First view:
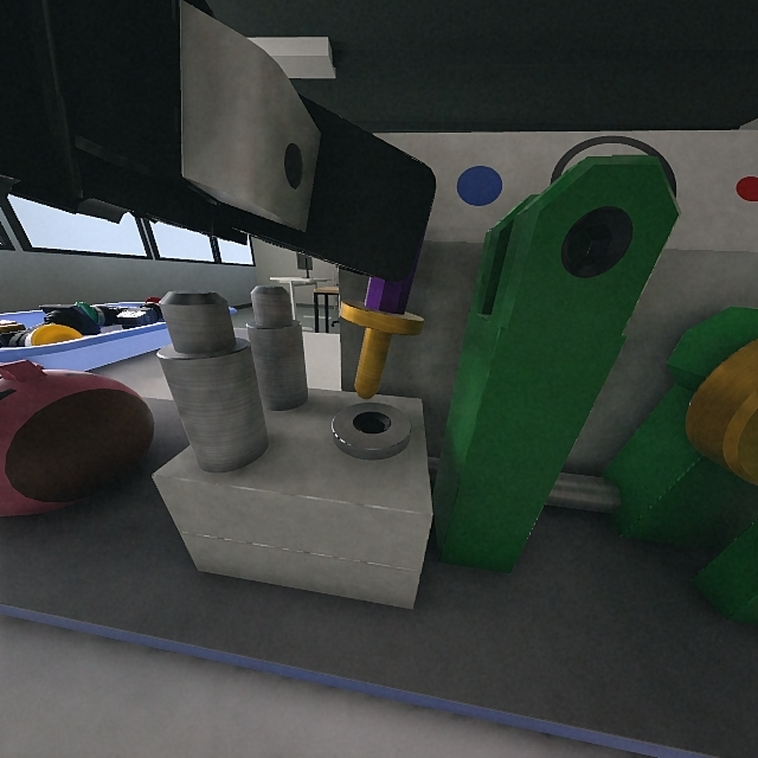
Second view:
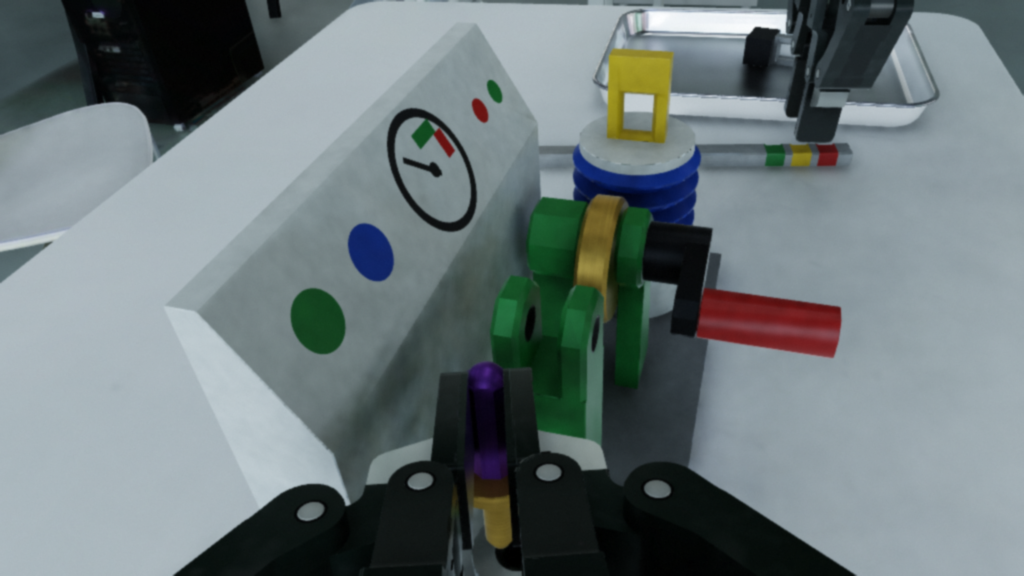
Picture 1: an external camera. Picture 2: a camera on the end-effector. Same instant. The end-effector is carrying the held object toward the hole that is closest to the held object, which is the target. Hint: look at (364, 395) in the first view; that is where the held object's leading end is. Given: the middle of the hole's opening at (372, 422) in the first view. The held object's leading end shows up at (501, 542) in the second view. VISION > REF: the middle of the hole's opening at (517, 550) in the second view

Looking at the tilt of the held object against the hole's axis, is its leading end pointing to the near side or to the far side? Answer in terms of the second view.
Near side
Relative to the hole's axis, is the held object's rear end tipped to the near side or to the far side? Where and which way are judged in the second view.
Far side
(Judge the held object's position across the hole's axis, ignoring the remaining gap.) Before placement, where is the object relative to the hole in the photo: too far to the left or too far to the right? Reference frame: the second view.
It's too far to the left.
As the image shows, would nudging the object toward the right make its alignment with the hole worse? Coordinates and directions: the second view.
No
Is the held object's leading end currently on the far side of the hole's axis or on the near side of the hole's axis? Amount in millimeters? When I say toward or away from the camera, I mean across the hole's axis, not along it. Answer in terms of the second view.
2 mm to the near side
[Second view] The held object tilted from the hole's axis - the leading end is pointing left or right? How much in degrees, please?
1° left
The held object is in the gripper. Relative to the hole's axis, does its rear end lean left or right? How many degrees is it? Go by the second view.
1° right
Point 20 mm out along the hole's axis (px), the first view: (374, 365)
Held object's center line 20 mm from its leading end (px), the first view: (377, 336)
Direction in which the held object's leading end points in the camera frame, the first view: [-0.22, 0.90, 0.37]
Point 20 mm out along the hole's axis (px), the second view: (513, 508)
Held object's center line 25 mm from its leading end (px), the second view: (494, 472)
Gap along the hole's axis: 8 mm
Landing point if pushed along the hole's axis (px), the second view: (503, 557)
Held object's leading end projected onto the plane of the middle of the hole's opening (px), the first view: (364, 415)
